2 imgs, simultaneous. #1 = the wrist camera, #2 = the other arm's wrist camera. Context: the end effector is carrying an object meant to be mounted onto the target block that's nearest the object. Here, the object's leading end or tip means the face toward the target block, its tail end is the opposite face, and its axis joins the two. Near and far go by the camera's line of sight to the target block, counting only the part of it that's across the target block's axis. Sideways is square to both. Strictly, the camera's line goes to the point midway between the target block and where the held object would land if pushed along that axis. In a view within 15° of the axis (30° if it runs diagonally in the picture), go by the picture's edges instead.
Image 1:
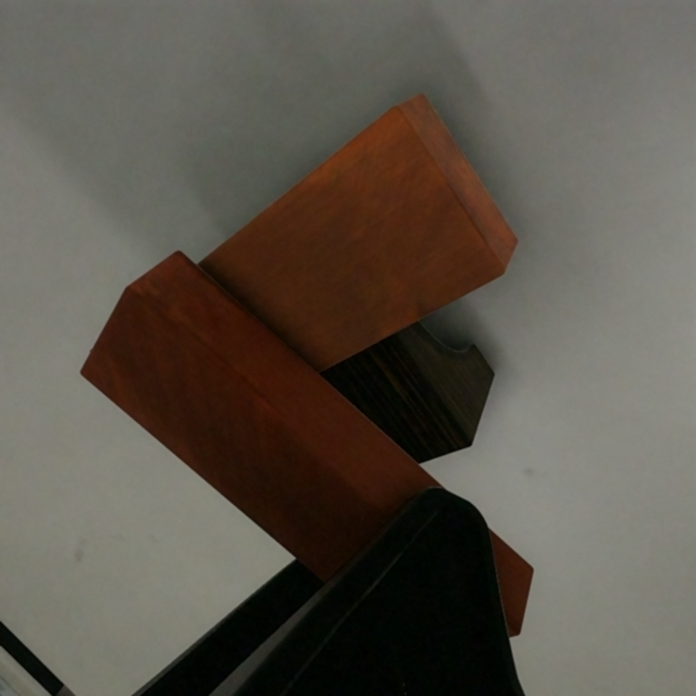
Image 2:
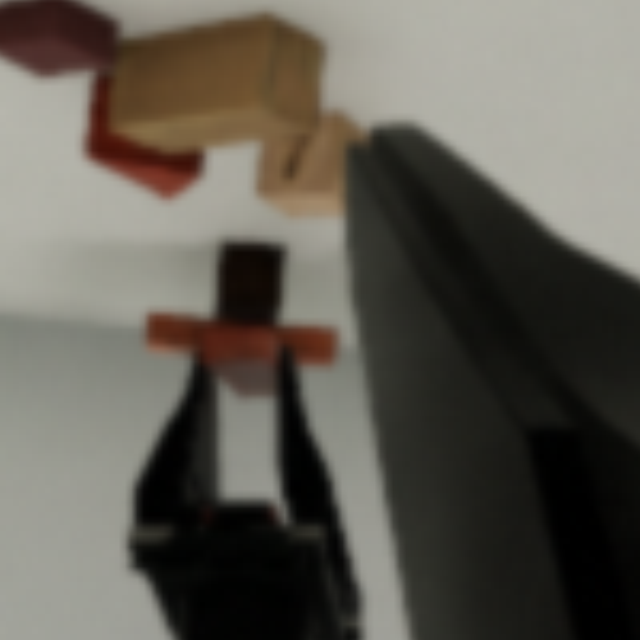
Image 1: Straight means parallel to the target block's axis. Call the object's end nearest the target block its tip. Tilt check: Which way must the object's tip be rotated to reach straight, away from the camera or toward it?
The tip must be rotated 6° away from the camera.
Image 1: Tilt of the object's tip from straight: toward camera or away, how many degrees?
Toward, 6°
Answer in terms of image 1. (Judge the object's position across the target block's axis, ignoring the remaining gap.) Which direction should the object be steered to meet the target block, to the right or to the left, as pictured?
It should be steered to the right.
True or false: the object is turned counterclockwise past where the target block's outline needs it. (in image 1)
True
